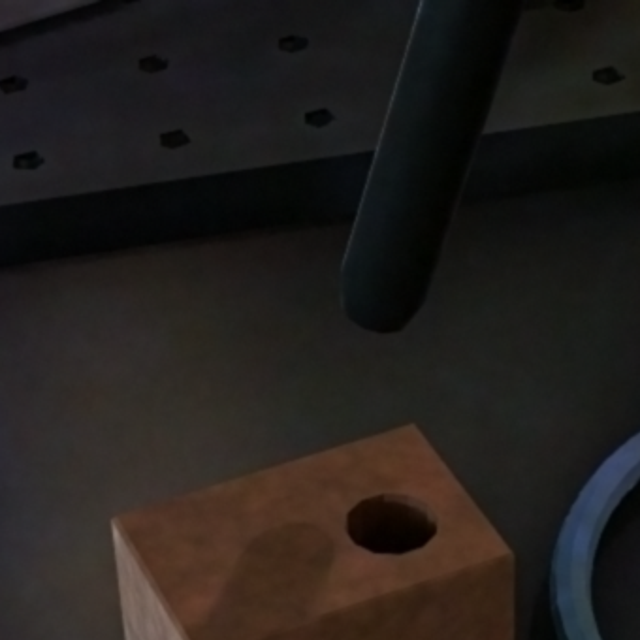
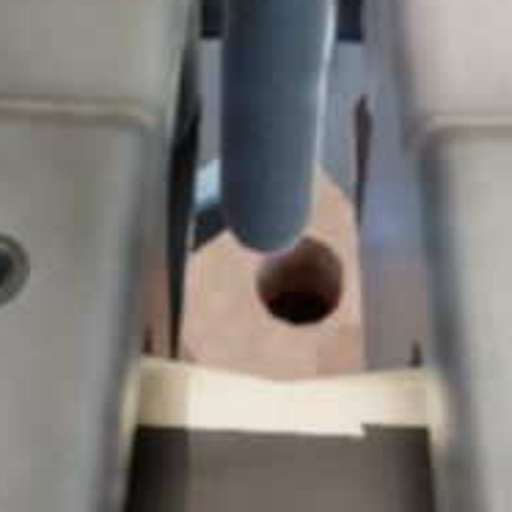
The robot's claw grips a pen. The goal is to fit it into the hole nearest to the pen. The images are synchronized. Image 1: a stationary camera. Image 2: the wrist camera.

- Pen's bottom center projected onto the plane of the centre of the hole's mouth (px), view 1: (383,500)
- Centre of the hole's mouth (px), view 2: (300,279)

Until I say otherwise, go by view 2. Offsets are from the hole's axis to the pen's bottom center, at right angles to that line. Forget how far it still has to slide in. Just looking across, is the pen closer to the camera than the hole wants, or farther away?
closer

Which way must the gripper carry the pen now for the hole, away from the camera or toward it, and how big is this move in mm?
Away from the camera, 2.1 mm.
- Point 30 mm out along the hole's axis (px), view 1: (385,332)
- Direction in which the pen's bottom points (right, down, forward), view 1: [-0.17, 0.69, 0.70]
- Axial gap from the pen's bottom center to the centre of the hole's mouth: 30.2 mm
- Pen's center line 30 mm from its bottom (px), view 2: (272,49)
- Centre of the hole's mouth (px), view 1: (391,523)
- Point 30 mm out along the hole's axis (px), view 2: (303,203)

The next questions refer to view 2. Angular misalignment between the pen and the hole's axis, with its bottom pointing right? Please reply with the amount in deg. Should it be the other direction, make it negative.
-1.3

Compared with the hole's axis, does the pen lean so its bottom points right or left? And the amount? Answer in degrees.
Left, 1.3 degrees
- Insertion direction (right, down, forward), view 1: [0.08, 0.77, 0.63]
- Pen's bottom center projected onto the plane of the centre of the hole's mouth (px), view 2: (267,295)

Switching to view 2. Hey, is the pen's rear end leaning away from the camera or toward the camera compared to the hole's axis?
Away
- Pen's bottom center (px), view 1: (376,308)
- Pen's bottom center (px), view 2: (266,220)
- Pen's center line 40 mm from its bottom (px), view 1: (461,40)

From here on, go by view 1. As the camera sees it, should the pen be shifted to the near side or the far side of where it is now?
the near side

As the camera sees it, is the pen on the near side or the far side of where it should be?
the far side

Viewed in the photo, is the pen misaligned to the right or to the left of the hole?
Left

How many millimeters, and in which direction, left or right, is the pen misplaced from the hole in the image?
1.0 mm, left
